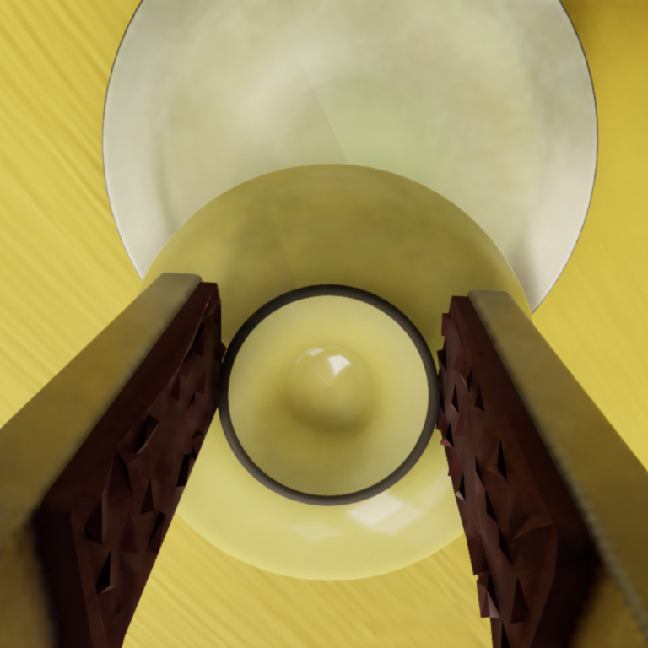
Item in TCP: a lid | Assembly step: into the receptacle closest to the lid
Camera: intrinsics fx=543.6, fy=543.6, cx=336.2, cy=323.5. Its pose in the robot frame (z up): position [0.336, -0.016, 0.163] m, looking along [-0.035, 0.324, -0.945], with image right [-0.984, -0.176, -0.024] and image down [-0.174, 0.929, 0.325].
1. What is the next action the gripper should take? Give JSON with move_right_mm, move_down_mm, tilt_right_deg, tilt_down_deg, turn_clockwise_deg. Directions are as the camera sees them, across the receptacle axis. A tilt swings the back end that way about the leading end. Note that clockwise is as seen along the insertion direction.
{"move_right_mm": 2.7, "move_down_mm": -33.3, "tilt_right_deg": -1, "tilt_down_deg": 19, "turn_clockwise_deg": 0}
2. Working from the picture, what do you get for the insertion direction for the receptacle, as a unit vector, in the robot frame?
[0.00, 0.00, -1.00]
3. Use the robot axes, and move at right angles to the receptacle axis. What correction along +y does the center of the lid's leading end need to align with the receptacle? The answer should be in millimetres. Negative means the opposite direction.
-33.2
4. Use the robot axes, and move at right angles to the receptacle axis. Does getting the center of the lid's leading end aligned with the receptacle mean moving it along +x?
yes
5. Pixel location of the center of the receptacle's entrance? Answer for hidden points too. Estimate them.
(347, 177)
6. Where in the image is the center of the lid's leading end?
(330, 371)
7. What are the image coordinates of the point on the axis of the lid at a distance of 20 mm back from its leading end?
(329, 385)
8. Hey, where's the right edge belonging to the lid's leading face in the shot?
(536, 373)
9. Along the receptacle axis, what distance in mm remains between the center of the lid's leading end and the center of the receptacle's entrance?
Hard to tell from nearly end-on: roughly 9 to 20 mm. A look from the side would settle it.
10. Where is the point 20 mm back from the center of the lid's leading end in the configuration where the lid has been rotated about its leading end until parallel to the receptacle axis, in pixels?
(325, 427)
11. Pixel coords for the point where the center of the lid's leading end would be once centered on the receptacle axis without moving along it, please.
(346, 182)
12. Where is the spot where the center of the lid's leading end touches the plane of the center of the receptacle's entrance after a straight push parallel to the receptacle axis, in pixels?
(332, 346)
